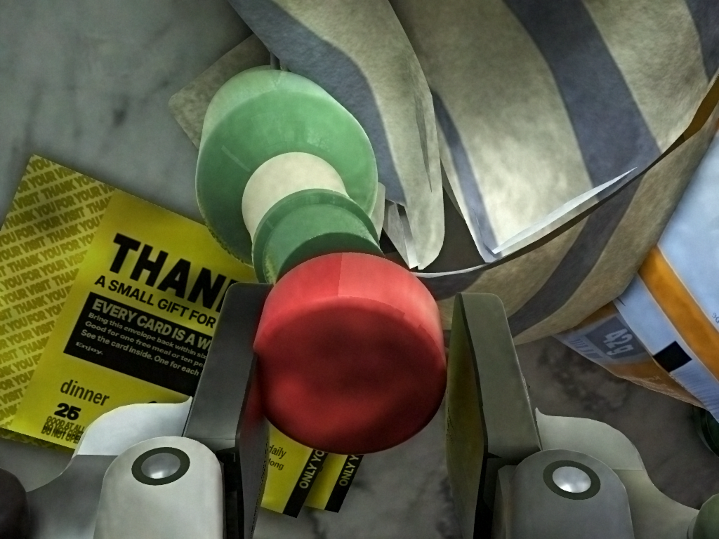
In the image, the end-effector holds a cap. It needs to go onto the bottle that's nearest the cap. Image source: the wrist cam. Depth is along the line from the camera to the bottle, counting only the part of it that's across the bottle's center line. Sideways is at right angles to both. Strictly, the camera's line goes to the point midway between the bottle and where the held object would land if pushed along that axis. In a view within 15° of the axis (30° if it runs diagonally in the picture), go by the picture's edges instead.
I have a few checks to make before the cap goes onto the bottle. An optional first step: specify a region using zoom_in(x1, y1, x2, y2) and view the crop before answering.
zoom_in(90, 150, 430, 490)
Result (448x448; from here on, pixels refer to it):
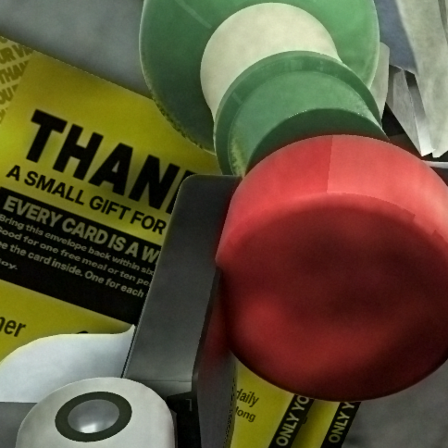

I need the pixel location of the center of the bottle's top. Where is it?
(323, 184)

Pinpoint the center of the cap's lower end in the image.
(344, 238)

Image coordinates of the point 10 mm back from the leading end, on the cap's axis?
(340, 290)

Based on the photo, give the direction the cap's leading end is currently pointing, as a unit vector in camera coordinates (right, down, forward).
[0.03, -0.46, 0.89]

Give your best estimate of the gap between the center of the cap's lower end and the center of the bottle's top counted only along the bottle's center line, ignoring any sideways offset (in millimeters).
24.0 mm

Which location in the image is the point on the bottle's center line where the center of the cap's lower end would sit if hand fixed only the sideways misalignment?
(364, 260)

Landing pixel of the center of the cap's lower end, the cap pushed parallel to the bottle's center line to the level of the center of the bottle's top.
(305, 164)

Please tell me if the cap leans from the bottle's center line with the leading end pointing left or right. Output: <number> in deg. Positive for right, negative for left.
+16

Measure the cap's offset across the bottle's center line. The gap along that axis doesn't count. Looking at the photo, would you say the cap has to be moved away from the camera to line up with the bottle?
Yes

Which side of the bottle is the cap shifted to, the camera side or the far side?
The camera side, 3.6 mm.

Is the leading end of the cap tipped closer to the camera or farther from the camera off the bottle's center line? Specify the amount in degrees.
closer, 1°

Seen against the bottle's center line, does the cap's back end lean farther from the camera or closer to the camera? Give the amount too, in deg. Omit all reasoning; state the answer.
farther, 1°
